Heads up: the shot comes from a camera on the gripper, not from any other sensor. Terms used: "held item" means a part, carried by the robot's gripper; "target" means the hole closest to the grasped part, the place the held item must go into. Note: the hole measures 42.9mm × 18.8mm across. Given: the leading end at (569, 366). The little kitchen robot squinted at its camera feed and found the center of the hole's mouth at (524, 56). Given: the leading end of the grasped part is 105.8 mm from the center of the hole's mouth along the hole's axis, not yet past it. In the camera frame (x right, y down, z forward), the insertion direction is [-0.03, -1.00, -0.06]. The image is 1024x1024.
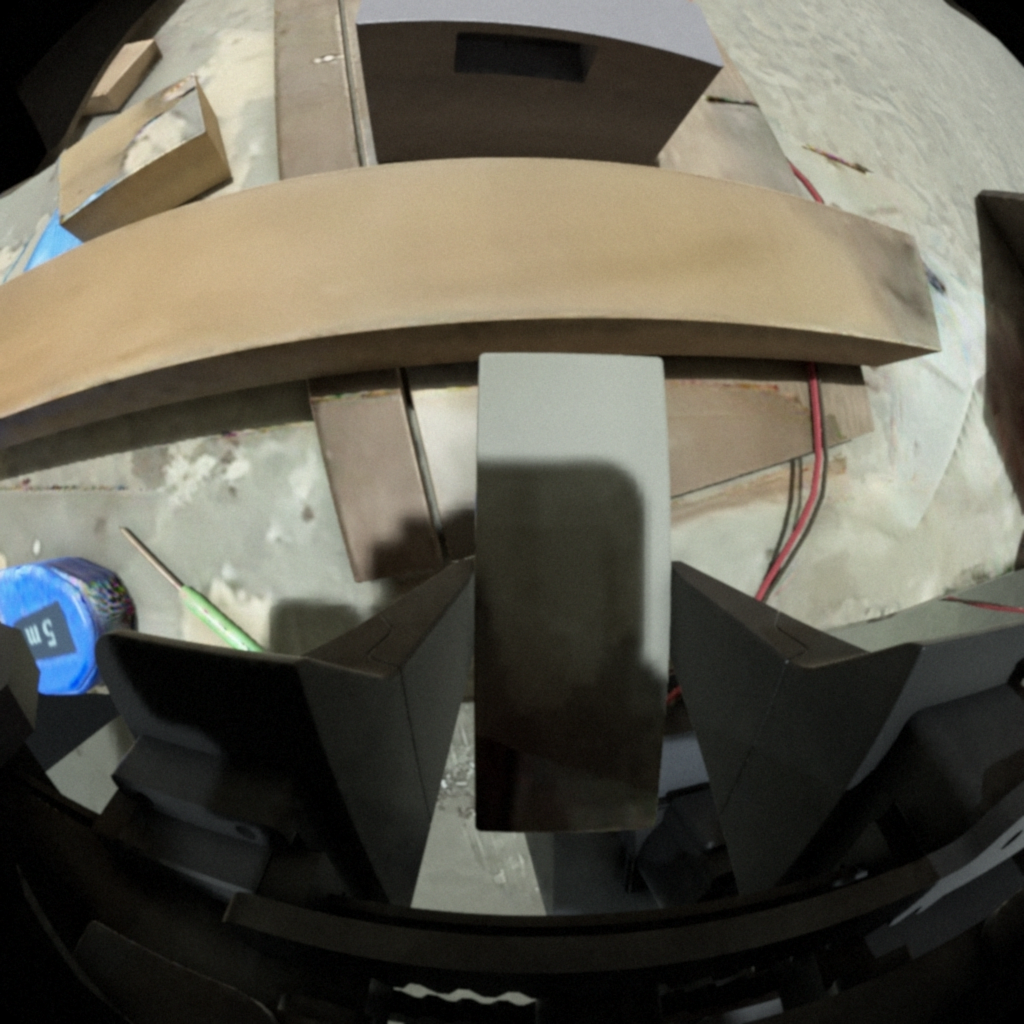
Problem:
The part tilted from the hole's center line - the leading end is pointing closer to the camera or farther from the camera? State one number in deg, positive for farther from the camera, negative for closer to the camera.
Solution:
+9

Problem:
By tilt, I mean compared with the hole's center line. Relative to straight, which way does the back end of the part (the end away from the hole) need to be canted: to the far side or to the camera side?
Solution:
Far side

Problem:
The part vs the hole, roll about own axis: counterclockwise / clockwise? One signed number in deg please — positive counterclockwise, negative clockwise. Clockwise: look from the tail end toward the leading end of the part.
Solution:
+10

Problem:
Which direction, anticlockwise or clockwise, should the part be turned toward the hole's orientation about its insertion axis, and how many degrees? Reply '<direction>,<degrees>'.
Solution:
clockwise,10

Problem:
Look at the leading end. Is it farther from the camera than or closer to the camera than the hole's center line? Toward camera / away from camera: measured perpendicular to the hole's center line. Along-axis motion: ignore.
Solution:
Farther

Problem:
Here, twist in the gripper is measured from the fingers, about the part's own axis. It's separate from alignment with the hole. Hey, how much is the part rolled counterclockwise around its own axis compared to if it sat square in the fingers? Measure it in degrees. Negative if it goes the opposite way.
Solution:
0

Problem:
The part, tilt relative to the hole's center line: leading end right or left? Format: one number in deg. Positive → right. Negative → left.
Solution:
+1

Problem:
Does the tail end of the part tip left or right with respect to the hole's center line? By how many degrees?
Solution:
Left, 1 degree

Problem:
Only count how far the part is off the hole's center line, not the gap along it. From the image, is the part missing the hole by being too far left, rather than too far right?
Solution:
No
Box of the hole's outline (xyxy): [453, 31, 599, 83]
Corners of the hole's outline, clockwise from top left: (456, 31), (599, 45), (584, 83), (453, 72)
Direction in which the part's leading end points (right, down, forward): [0.01, -1.00, 0.09]
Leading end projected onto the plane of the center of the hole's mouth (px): (546, 64)
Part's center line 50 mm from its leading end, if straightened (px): (575, 574)
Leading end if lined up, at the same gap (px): (541, 363)
